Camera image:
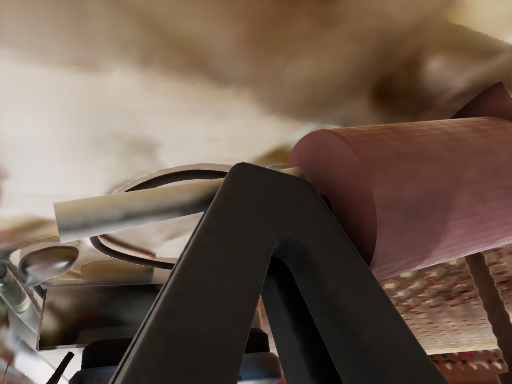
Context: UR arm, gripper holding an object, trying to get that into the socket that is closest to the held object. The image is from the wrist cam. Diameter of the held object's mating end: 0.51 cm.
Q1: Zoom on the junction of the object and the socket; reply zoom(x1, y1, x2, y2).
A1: zoom(100, 50, 360, 310)
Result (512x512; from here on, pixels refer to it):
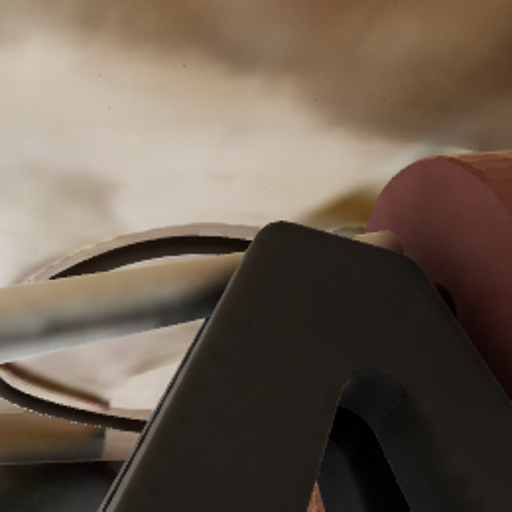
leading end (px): [390, 253]
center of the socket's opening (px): [437, 315]
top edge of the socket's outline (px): [432, 282]
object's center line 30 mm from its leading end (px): [54, 315]
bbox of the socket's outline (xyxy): [418, 282, 457, 348]
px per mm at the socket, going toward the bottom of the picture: 11.3
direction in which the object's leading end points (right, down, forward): [0.89, -0.17, 0.43]
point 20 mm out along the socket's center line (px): [226, 352]
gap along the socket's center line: 2.1 mm
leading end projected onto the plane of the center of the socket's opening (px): [409, 250]
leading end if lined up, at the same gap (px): [418, 318]

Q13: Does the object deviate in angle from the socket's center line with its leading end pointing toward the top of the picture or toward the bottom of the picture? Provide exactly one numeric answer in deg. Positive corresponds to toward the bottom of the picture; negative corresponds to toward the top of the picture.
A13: -2

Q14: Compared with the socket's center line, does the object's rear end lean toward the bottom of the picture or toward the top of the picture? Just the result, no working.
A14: down

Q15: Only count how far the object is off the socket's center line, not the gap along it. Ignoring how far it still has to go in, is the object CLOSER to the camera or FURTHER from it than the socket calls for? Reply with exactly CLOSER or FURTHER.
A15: FURTHER

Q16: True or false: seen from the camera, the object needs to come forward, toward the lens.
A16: True

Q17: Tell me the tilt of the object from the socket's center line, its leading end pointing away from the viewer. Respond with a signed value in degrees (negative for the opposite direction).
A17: 0
